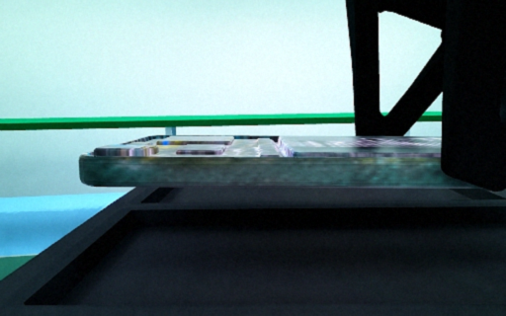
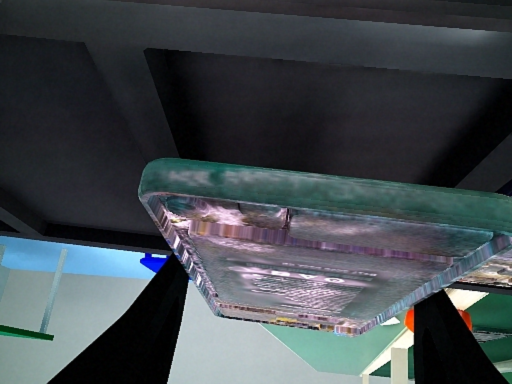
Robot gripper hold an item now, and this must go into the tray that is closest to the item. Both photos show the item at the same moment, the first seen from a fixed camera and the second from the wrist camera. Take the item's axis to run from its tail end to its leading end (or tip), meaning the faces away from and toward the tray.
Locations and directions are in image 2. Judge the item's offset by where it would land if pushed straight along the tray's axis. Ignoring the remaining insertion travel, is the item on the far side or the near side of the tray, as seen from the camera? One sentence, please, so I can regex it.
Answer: It is on the near side.
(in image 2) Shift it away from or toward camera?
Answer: Away
